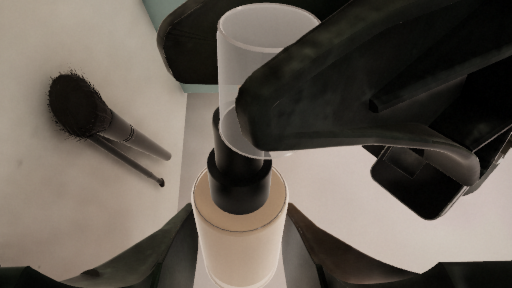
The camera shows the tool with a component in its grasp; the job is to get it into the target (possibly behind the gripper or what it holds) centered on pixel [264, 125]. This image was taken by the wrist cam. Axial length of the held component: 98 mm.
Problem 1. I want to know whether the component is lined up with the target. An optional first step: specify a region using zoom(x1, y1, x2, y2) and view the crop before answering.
zoom(130, 18, 400, 288)
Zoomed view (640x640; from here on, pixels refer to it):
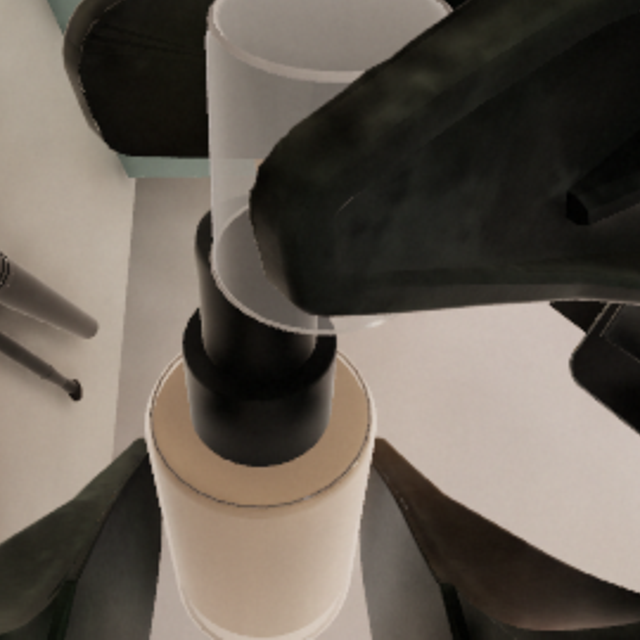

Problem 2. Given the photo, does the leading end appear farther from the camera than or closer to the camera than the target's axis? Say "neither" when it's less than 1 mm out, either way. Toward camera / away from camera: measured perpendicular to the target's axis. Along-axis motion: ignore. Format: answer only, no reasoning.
farther

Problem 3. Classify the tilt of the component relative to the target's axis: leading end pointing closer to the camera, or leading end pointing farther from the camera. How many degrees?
closer, 2°

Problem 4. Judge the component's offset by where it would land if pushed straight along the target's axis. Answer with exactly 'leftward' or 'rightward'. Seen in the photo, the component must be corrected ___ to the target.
rightward

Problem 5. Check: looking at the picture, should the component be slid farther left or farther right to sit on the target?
Farther right
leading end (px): (257, 230)
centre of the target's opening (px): (319, 255)
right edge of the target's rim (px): (423, 257)
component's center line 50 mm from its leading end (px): (261, 448)
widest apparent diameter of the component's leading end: 130 px
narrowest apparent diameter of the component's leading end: 87 px
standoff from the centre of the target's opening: 8.6 mm
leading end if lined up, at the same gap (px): (316, 313)
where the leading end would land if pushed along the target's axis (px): (256, 174)
